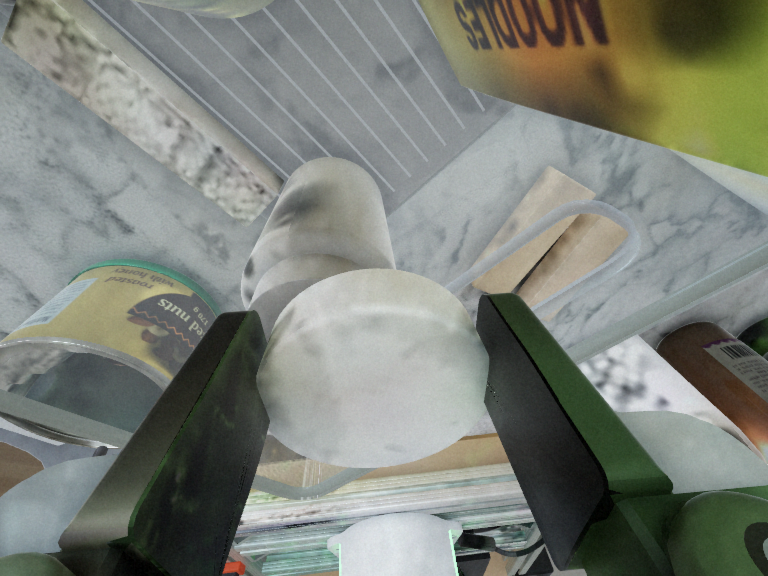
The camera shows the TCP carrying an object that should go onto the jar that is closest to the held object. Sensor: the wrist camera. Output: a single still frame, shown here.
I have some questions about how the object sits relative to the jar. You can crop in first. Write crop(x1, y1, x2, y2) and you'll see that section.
crop(200, 100, 600, 500)
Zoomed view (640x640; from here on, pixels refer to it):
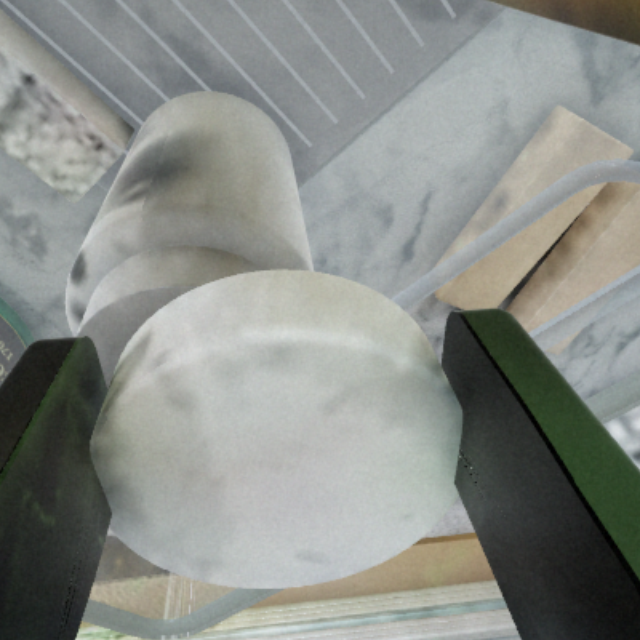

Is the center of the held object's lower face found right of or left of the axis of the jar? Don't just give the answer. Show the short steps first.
Leading end at (278, 409), jar at (189, 379)
Gap along the axis ≈ 16.4 mm
Pushed straight on, it lands at (273, 336)
Its miss has a component of 82.9 px right
Scale that way ≈ 5.76 px/mm
Offset = 82.9 / 5.76 = 14.4 mm
Final answer: Right

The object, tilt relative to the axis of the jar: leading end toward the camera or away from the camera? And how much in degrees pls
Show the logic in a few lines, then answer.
If it were straight, the object would be seen about 48° from end-on
It's seen about 44° from end-on
Its rear end leans 48 - 44 = 4° toward the camera, so its leading end points away from the camera
Final answer: 4° away

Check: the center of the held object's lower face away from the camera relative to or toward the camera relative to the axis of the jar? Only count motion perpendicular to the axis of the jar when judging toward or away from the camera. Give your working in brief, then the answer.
Leading end at (278, 409), jar at (189, 379)
Gap along the axis ≈ 16.4 mm
Pushed straight on, it lands at (273, 336)
Its miss has a component of 44.5 px toward the camera
Scale that way ≈ 4.23 px/mm
Offset = 44.5 / 4.23 = 10.5 mm
Final answer: Toward

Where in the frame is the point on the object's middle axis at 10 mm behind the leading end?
(282, 464)

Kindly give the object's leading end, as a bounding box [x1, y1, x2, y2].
[112, 268, 438, 510]

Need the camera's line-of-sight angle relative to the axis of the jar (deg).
45

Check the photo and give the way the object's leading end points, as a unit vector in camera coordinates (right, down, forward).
[-0.07, -0.53, 0.85]

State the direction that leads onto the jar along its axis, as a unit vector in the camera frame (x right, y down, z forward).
[-0.08, -0.59, 0.80]

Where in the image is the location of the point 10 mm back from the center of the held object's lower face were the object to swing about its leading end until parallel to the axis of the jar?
(282, 468)
